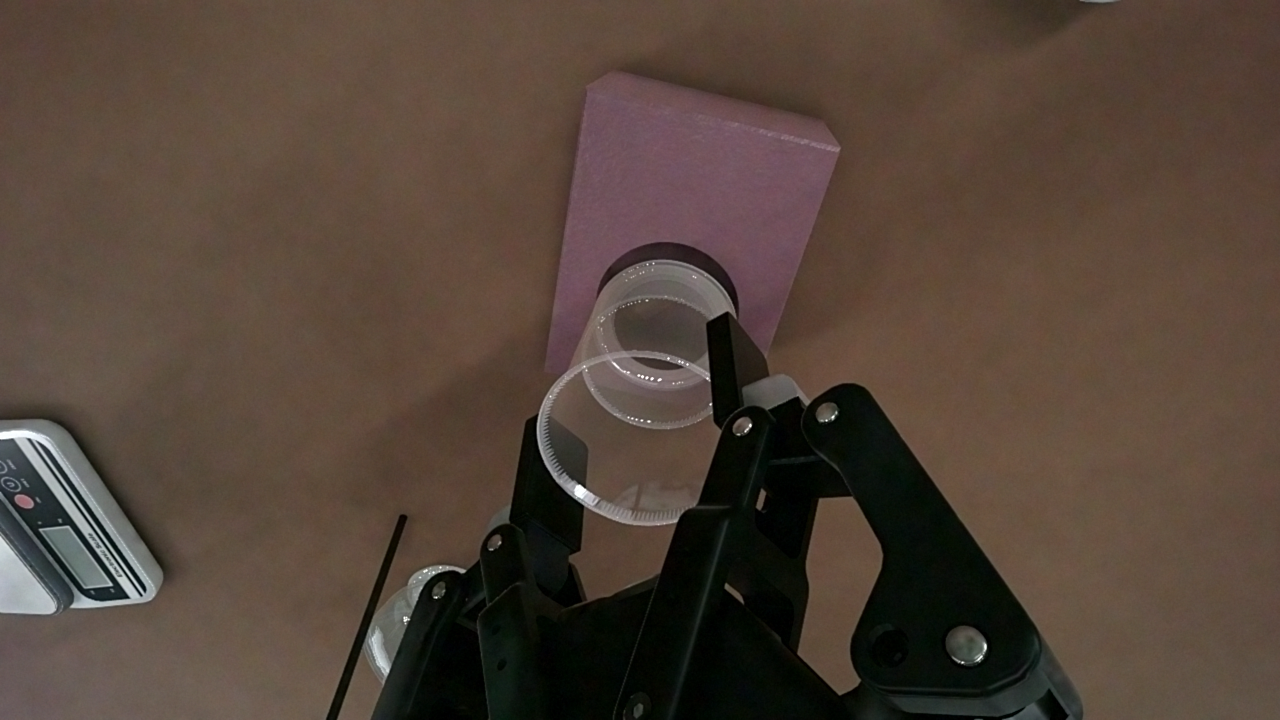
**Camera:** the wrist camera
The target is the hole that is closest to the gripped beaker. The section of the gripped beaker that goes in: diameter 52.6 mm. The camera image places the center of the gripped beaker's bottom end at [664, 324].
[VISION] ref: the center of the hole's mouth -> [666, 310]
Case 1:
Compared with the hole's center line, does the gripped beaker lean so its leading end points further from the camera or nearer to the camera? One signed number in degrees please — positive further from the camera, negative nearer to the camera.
-1
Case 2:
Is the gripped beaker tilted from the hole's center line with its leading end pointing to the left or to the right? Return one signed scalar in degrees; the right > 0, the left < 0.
-1
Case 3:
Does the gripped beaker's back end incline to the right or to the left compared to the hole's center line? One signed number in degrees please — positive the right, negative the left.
+1
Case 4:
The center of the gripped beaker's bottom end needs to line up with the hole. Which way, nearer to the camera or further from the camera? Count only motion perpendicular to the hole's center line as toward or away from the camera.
nearer
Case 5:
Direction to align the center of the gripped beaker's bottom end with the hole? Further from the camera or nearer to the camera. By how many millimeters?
nearer, 3 mm
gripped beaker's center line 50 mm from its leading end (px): [650, 400]
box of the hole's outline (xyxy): [595, 241, 739, 372]
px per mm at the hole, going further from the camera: 2.4
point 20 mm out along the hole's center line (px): [660, 335]
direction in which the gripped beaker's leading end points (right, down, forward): [0.12, -0.51, 0.85]
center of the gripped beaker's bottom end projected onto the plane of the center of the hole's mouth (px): [666, 318]
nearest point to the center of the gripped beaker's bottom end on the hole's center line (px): [664, 317]
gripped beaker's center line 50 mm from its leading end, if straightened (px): [647, 398]
